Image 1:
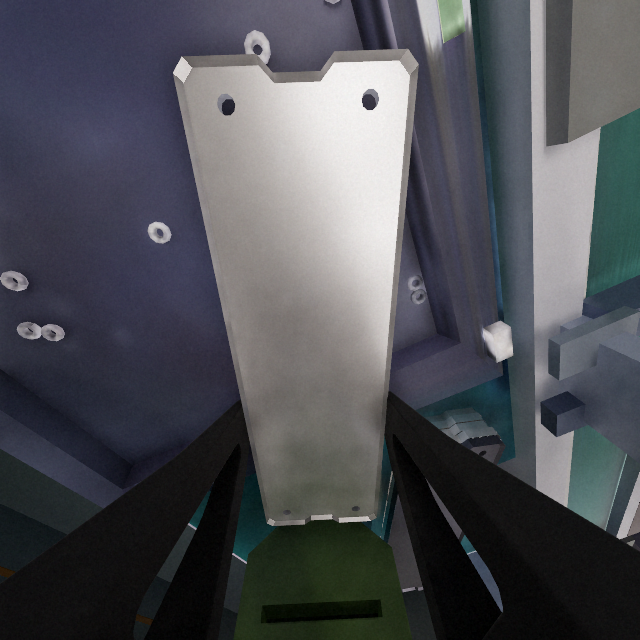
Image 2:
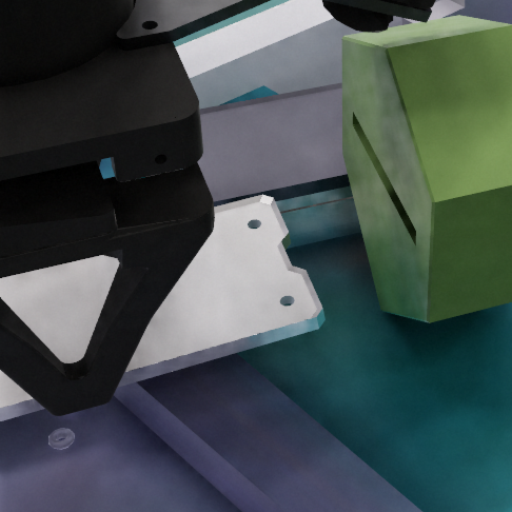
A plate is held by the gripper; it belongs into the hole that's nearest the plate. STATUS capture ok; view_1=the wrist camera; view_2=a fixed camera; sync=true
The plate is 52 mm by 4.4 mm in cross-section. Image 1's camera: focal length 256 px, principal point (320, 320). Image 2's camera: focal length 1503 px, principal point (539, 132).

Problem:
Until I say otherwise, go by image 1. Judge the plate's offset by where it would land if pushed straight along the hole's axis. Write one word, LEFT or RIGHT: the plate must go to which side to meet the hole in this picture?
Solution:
LEFT

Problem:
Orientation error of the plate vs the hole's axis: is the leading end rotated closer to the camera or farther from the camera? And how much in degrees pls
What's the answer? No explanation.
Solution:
Closer, 3°

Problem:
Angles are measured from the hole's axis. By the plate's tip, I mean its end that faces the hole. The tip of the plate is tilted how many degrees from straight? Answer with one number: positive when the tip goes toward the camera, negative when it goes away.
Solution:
+3°

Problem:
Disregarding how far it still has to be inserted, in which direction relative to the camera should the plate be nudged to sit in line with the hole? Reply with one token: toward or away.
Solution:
toward

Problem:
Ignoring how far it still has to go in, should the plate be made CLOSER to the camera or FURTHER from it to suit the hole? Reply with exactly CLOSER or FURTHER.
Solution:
CLOSER
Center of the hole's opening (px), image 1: (321, 611)
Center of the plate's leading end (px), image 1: (321, 518)
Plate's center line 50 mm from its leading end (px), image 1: (317, 444)
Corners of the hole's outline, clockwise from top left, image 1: (262, 605), (380, 599), (383, 617), (259, 623)
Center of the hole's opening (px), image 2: (382, 175)
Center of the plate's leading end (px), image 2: (298, 256)
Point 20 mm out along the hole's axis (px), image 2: (311, 191)
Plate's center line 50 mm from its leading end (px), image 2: (116, 305)
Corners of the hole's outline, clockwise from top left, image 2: (352, 110), (416, 231), (415, 246), (352, 125)
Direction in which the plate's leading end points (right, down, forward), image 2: [0.91, -0.24, 0.33]
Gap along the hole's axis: 23.6 mm
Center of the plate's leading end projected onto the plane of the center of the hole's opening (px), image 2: (380, 237)
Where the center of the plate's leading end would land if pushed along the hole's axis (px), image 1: (322, 542)
